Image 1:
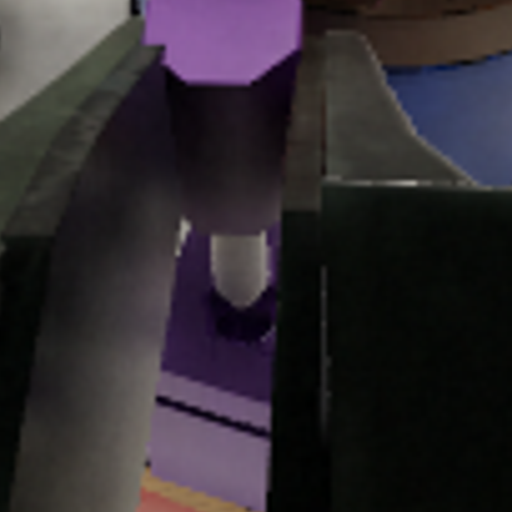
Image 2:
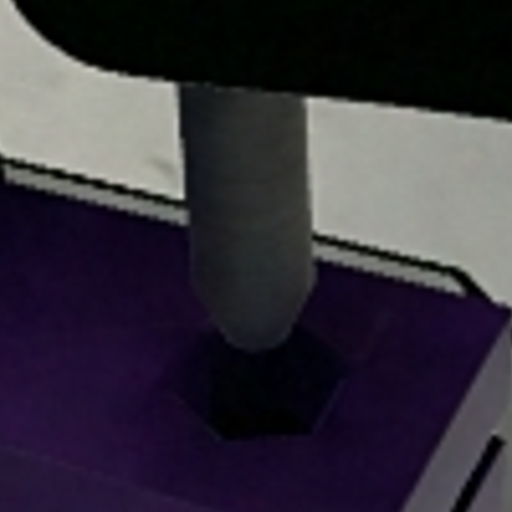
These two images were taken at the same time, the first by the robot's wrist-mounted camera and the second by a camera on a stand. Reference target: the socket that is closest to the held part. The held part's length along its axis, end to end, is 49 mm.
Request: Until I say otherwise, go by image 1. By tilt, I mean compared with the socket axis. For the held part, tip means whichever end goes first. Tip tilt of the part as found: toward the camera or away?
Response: As found, the tip is tilted 2° toward the camera.
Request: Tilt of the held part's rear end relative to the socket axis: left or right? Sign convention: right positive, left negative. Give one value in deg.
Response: -1
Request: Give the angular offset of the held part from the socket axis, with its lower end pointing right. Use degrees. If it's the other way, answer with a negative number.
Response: 1
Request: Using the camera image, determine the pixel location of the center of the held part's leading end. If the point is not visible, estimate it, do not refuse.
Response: (242, 295)
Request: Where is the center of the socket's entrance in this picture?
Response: (244, 309)
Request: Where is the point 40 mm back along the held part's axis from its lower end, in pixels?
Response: (227, 81)
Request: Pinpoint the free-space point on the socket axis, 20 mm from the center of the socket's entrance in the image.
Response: (241, 221)
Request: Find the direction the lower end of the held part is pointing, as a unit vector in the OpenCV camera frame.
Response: [-0.01, 0.66, 0.75]
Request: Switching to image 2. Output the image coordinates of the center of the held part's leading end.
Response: (256, 333)
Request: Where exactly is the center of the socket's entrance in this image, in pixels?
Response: (257, 375)
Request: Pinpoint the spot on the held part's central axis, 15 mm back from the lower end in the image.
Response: (242, 118)
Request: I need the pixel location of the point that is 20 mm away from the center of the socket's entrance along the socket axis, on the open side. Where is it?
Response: (256, 85)
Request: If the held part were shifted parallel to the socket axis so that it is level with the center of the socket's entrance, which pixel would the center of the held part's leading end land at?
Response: (256, 378)
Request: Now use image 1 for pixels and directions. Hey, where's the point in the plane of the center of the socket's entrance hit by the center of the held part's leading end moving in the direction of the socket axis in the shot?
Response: (242, 309)
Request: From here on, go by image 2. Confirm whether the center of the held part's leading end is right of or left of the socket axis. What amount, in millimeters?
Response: 0.0 mm
